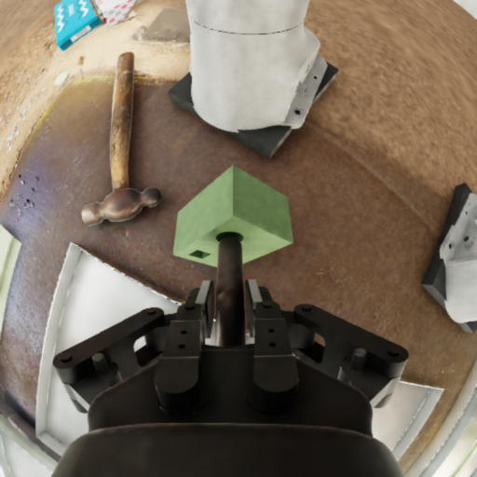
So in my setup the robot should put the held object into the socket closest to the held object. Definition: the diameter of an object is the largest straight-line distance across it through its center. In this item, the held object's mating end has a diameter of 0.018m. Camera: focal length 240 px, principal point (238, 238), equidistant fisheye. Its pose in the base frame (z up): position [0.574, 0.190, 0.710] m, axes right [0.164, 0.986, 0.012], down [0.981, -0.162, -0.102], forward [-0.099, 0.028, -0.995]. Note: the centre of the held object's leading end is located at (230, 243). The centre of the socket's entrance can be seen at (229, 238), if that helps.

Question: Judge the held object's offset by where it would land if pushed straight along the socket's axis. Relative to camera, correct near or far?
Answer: Near

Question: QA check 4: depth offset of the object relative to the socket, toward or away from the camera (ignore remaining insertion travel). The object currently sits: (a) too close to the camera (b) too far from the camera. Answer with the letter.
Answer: b

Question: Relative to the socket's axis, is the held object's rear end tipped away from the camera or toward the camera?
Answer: toward

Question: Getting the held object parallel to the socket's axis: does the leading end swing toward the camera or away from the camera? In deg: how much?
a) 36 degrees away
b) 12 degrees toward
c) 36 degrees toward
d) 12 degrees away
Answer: b

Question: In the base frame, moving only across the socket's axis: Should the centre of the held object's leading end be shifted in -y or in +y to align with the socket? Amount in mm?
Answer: 0.0 mm

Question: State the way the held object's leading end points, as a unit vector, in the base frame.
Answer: [-0.84, 0.13, -0.53]

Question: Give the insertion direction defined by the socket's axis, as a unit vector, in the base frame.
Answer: [-0.92, 0.15, -0.35]

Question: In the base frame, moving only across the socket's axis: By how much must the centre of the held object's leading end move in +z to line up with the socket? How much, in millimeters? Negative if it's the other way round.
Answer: 3.2

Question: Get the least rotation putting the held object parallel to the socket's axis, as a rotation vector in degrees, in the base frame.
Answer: [2, 12, 0]

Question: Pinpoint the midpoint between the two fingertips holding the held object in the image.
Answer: (229, 298)

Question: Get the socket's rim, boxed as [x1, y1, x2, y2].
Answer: [215, 231, 243, 244]

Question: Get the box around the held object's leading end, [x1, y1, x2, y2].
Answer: [219, 236, 240, 249]

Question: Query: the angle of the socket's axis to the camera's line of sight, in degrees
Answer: 64 degrees

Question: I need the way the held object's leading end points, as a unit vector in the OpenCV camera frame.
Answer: [-0.02, -0.79, 0.62]

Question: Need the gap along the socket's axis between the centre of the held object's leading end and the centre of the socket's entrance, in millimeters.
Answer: 2.5 mm

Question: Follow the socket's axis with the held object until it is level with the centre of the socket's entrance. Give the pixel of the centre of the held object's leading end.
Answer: (230, 240)

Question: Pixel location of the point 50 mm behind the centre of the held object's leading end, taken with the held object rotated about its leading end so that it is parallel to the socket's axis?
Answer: (230, 308)
